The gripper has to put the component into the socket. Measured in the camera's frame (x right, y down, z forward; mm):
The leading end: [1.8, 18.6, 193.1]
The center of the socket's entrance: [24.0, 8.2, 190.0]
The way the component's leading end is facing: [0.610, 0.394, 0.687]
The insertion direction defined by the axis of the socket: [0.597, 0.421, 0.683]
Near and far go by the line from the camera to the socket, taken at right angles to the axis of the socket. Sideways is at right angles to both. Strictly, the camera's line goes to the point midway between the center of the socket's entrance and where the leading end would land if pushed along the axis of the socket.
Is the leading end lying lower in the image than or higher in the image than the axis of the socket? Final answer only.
lower
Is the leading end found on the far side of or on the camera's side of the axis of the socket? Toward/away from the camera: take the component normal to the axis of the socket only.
far side
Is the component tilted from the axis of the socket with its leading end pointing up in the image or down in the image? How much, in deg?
up, 1.7°
